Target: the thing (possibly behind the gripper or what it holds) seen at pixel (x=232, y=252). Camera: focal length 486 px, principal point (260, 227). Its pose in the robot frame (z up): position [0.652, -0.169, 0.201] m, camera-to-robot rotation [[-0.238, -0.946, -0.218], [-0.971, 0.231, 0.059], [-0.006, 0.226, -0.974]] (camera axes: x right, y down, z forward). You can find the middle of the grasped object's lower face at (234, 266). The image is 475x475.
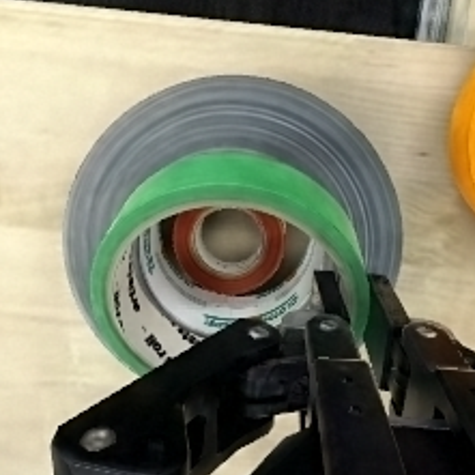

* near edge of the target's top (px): (268, 77)
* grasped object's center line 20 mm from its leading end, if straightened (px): (231, 285)
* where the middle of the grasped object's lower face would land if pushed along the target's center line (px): (237, 252)
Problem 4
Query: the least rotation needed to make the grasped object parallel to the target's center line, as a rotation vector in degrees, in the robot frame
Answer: [6, 16, 0]
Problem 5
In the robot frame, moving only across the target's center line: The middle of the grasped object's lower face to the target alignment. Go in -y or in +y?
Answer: +y
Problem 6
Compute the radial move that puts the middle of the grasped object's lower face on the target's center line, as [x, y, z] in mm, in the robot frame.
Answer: [0.2, 2.0, 0.0]
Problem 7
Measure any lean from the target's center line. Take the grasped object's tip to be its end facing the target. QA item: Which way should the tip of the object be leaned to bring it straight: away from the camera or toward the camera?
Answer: The tip should be leaned 17° away from the camera.
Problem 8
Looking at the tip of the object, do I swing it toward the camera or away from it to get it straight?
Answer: Away
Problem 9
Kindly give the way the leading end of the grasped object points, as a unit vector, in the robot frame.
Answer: [0.27, -0.11, -0.96]
